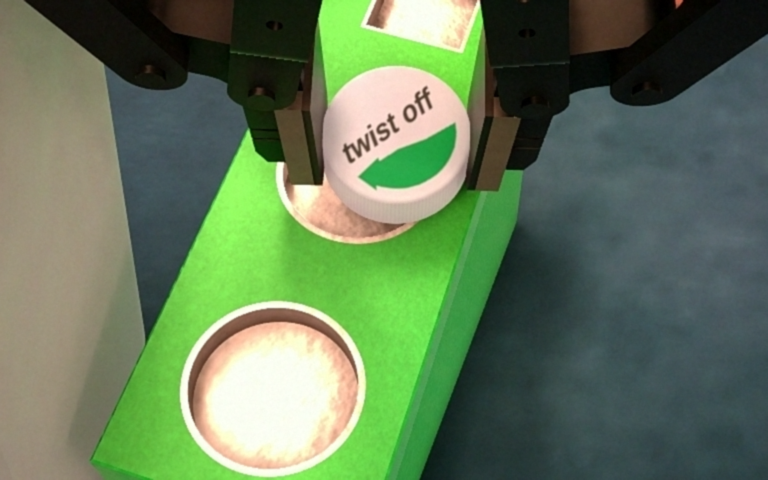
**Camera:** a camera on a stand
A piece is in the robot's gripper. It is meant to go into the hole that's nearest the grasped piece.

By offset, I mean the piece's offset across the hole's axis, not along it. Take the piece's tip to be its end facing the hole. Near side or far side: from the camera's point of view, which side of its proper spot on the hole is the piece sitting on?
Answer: Far side
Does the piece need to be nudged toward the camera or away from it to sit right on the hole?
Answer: Toward it
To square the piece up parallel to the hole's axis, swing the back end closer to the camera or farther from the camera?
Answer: Farther
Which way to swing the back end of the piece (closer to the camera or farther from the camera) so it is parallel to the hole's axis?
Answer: Farther
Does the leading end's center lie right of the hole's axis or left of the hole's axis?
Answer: Right
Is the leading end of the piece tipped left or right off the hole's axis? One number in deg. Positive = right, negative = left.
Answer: 1
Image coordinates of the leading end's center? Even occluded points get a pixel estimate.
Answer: [395, 154]
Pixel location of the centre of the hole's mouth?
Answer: [358, 171]
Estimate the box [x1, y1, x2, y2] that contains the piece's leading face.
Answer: [322, 86, 469, 224]
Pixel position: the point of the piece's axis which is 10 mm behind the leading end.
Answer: [396, 136]
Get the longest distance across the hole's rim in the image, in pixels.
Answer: 151 px
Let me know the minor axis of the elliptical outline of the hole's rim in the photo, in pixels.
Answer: 127 px
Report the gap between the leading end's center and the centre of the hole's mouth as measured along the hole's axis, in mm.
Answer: 4.9 mm
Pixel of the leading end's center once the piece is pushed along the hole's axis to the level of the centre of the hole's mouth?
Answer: [395, 166]
